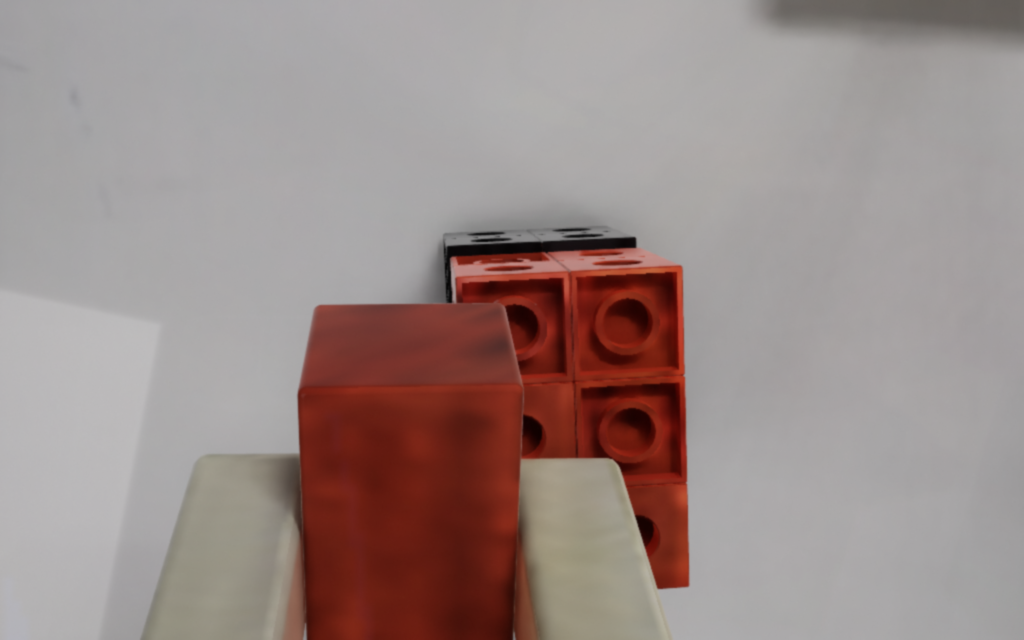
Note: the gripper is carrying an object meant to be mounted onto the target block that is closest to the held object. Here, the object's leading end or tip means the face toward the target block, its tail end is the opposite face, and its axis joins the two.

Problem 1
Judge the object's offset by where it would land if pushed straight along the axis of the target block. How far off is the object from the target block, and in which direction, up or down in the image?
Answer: 2.8 mm down
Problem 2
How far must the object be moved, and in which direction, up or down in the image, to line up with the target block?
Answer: 2.8 mm up
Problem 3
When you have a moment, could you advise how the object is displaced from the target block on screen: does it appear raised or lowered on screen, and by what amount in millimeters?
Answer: Lowered, 2.8 mm
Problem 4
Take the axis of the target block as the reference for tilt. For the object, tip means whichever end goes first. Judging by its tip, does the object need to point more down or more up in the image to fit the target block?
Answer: down
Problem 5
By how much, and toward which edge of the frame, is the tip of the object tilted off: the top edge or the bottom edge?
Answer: 14° toward the top edge
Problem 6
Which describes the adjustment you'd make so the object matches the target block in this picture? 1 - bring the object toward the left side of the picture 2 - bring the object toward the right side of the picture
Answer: 2
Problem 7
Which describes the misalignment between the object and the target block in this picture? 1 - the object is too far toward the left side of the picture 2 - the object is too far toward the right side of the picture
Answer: 1
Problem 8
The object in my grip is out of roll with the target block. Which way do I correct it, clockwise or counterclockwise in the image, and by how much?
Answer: Counterclockwise, by 3°.
